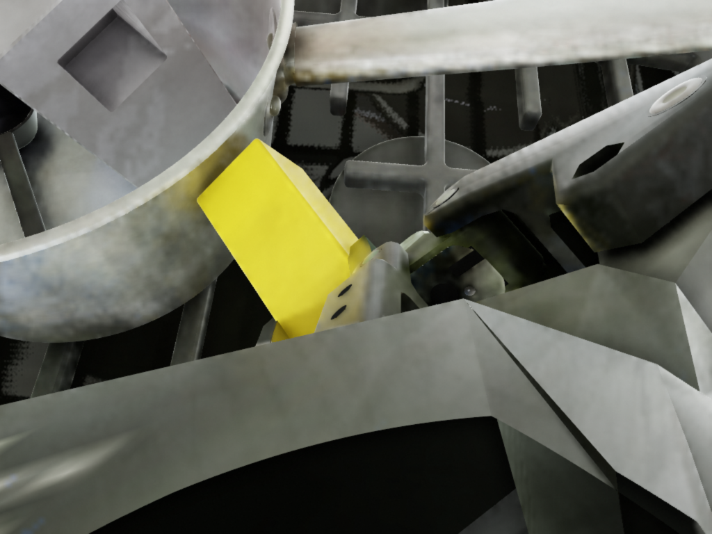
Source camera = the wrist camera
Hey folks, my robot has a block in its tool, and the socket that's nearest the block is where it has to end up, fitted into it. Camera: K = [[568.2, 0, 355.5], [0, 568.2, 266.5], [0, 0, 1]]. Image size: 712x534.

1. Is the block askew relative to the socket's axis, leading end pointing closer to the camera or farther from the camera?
farther

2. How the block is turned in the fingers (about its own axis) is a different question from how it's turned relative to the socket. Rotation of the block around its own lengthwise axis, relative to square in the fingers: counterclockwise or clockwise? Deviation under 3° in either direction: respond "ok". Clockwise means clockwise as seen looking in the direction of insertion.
counterclockwise

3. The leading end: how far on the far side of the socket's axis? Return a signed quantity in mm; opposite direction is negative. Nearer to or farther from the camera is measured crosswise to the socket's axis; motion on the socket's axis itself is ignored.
6.3

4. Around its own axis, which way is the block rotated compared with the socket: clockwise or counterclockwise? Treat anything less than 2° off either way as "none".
counterclockwise

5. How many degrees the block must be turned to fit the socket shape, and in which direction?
14° clockwise

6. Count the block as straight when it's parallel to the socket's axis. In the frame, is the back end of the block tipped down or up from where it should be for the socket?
down
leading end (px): (251, 182)
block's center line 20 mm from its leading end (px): (283, 226)
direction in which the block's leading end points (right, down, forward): [-0.56, -0.73, 0.40]
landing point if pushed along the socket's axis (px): (126, 71)
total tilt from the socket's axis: 12°
